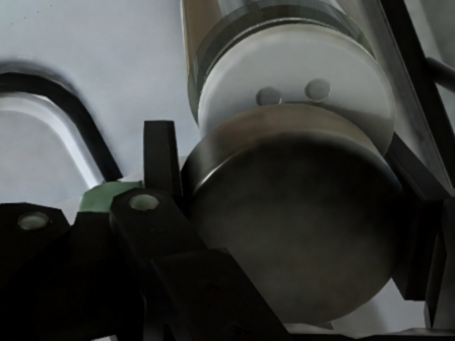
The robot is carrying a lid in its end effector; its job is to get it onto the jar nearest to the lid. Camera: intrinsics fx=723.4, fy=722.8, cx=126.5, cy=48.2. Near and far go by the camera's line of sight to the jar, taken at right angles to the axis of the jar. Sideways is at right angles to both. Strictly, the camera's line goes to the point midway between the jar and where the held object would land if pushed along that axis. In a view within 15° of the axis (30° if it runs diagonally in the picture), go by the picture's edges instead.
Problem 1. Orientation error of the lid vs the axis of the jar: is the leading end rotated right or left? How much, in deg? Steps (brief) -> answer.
Leading end at (279, 198)
10 mm back along its center line: (290, 226)
If it were straight, that would be at (287, 225)
The difference has a component of 2.7 px right
At about 5.24 px/mm, that's 2.7 / 5.24 = 0.5 mm
Its back end leans asin(0.5 / 10) = 3° that way, so its leading end points left
So: left, 3 deg

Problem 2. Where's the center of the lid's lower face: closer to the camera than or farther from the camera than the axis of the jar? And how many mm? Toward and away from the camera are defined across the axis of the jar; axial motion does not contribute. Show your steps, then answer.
Leading end at (279, 198), jar at (297, 125)
Gap along the axis ≈ 1.7 mm
Pushed straight on, it lands at (278, 194)
Its miss has a component of 61.1 px farther from the camera
Scale that way ≈ 4.36 px/mm
Offset = 61.1 / 4.36 = 14.0 mm
So: farther, 14.0 mm
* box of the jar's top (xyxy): [199, 32, 396, 209]
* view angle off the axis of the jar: 27 deg
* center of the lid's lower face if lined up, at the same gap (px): (298, 128)
